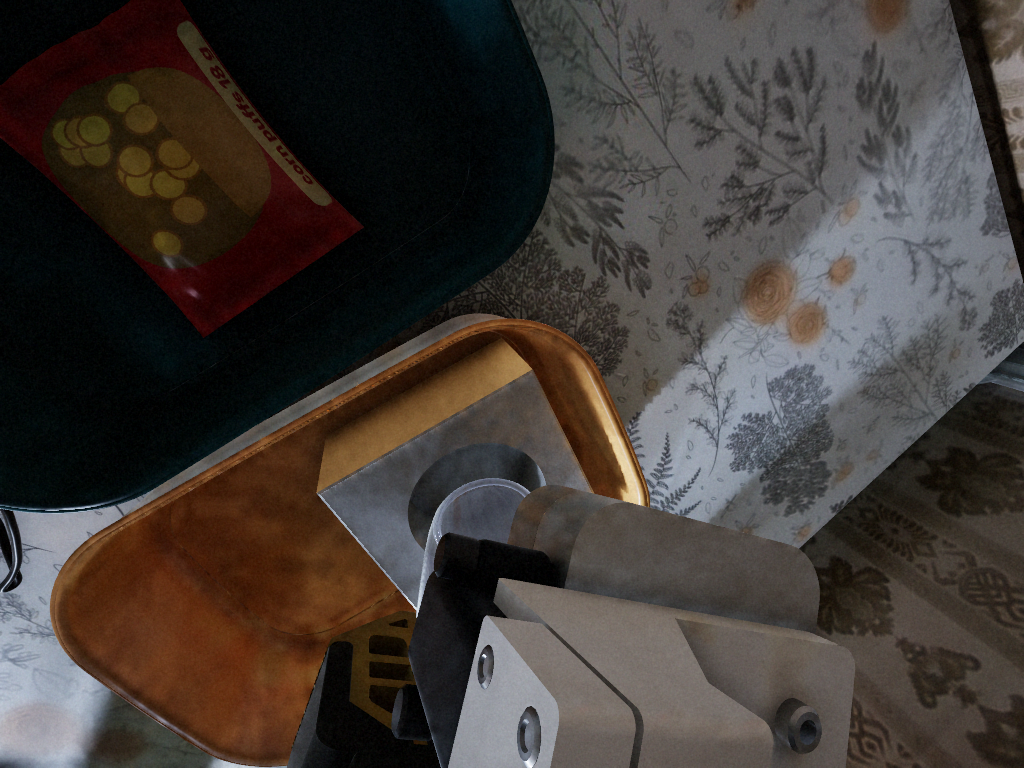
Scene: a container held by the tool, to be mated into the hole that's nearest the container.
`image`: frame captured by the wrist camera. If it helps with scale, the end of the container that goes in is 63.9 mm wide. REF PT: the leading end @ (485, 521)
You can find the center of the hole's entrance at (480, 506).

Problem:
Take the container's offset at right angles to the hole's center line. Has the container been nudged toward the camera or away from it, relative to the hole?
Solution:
Away from it

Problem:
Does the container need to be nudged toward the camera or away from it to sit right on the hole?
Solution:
Toward it

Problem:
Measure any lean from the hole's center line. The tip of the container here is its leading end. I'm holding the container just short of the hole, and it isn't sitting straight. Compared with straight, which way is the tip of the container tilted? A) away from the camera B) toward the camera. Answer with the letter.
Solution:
B

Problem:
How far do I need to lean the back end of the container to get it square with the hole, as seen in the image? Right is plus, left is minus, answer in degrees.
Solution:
4°

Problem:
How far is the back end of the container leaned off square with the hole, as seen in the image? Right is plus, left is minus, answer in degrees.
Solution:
-4°
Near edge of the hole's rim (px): (458, 448)
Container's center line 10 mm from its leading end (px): (489, 535)
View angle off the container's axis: 41°
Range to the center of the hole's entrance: 23.6 cm
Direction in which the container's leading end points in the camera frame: [-0.22, -0.41, 0.89]
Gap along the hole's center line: 6 mm
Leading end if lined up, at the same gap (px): (482, 513)
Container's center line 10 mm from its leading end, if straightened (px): (490, 534)
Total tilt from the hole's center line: 5°
